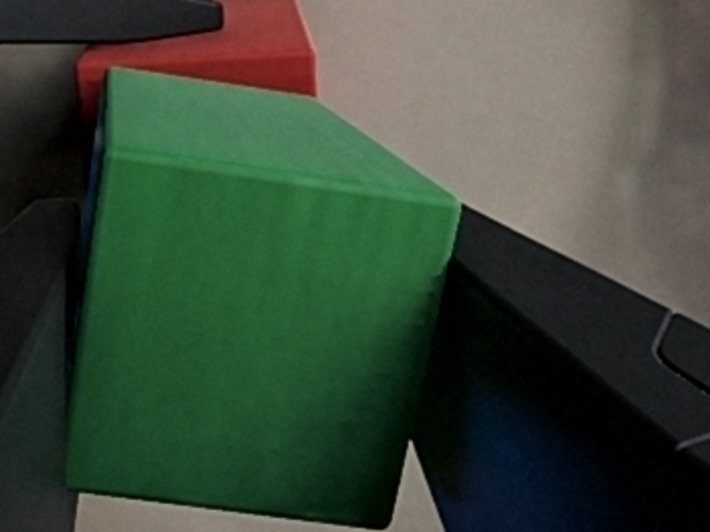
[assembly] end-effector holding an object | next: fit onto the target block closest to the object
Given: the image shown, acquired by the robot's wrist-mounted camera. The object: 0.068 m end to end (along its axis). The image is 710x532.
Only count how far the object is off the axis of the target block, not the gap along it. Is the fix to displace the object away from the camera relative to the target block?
No
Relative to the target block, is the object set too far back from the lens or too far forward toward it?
Too far back from the lens, 1 mm.
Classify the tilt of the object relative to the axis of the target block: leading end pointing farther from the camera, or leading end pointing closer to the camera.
Farther
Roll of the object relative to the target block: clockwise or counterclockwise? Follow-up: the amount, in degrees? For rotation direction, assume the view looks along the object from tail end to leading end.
13° clockwise
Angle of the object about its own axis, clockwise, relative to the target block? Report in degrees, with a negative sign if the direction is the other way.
13
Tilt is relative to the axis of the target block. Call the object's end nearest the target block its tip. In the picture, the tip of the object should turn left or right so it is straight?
right
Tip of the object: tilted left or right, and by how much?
Left by 5°
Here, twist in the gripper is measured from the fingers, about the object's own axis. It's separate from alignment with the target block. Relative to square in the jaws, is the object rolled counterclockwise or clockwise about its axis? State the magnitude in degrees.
11° clockwise
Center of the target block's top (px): (199, 174)
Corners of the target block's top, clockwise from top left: (70, 62), (316, 48), (322, 281), (92, 289)
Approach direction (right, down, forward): [0.08, -0.36, 0.93]
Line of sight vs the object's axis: 11°
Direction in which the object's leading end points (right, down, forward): [-0.03, -0.25, 0.97]
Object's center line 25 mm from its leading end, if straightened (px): (184, 251)
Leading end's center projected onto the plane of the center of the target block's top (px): (195, 178)
